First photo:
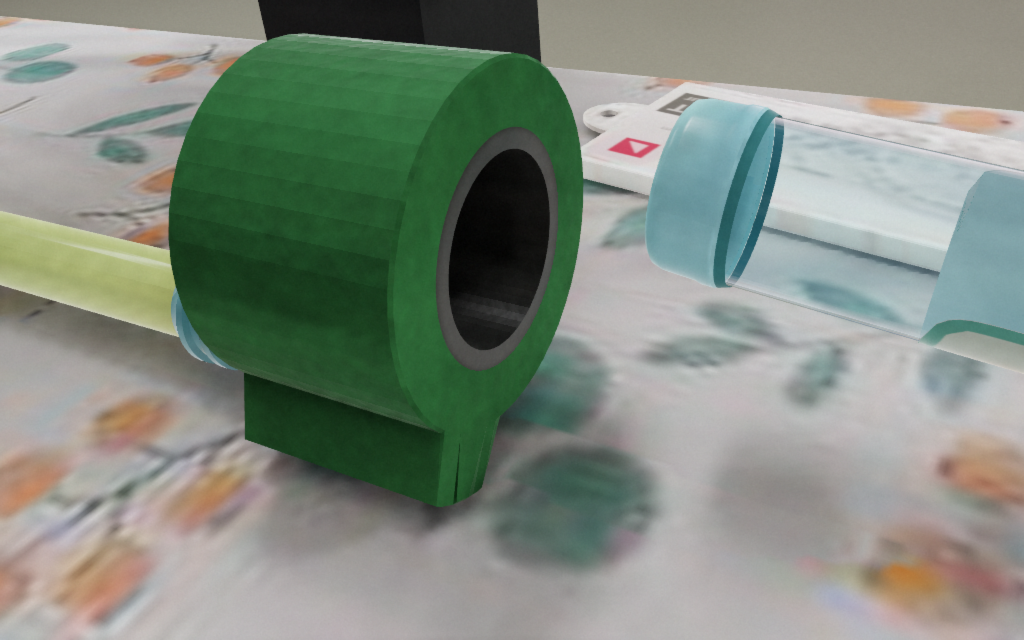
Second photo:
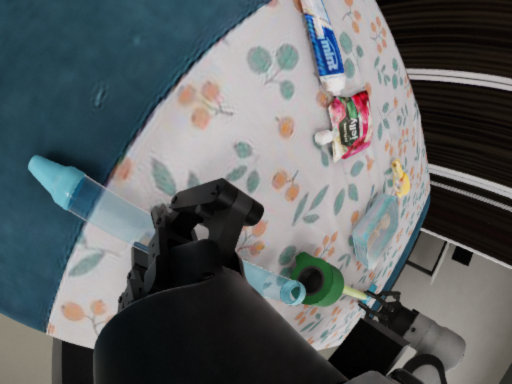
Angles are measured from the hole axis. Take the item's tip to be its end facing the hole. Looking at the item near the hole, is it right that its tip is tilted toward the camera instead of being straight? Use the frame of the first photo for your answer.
Yes

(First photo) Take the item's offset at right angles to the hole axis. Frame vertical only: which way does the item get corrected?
Toward the bottom

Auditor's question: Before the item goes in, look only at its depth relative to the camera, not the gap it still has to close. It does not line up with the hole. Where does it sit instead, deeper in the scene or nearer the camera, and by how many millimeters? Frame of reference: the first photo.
Deeper in the scene, 14.9 mm

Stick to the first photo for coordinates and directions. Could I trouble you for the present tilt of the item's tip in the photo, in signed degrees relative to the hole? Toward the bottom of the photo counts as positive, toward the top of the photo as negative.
-5°

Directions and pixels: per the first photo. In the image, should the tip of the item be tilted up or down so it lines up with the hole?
down

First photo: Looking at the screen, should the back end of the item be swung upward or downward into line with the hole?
upward
